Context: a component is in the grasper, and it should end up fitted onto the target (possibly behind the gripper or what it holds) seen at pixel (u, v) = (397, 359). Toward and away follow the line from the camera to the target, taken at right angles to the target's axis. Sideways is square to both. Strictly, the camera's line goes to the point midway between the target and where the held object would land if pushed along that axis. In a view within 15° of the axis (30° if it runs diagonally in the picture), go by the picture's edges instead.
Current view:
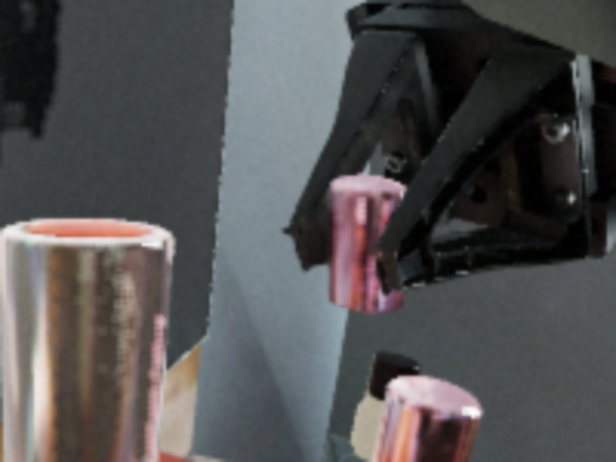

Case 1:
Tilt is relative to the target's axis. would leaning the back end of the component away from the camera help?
yes

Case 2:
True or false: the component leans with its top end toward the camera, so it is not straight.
True

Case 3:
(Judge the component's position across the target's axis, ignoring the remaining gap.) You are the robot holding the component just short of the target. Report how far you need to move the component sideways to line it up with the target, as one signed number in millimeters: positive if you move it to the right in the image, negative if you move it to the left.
+11 mm

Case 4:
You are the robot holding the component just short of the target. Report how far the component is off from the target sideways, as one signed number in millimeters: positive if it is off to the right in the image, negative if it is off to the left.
-11 mm

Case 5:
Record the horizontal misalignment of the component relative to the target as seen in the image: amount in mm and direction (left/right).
11 mm left

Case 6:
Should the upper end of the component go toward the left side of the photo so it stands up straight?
No

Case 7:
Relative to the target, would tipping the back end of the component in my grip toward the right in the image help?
Yes
